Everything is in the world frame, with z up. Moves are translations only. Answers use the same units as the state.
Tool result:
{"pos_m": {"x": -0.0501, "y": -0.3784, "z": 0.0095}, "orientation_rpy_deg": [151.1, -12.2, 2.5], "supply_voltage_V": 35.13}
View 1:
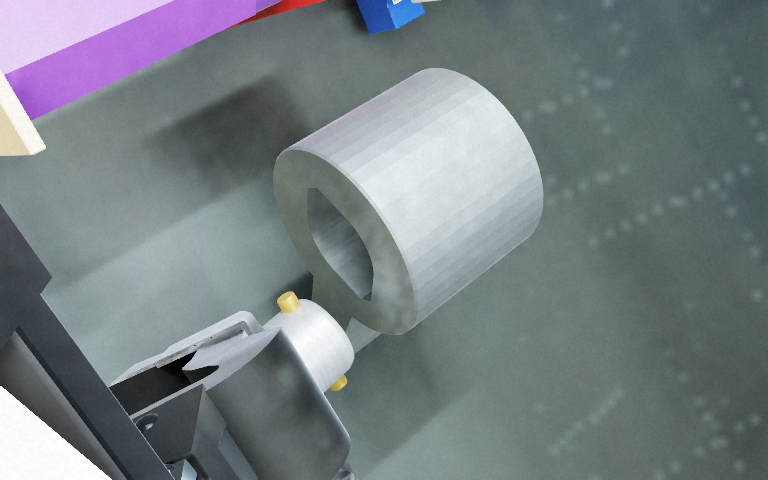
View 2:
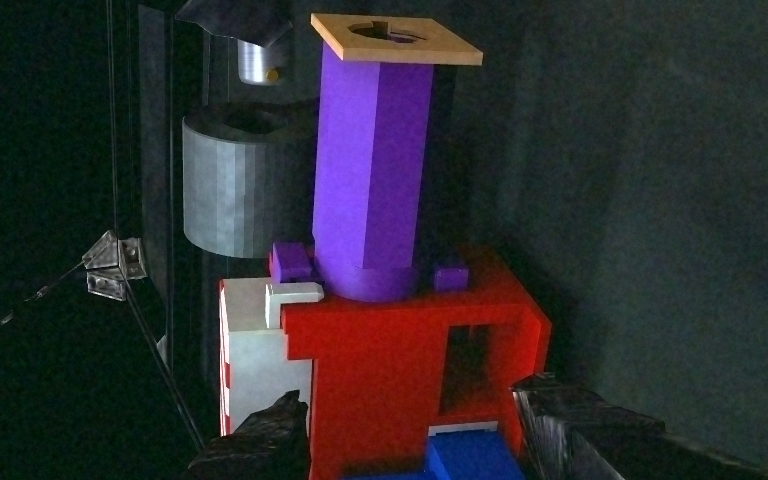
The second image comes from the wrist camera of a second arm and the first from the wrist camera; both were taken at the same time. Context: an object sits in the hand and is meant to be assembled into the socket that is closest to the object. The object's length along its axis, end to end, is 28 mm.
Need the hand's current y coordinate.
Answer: -0.3784
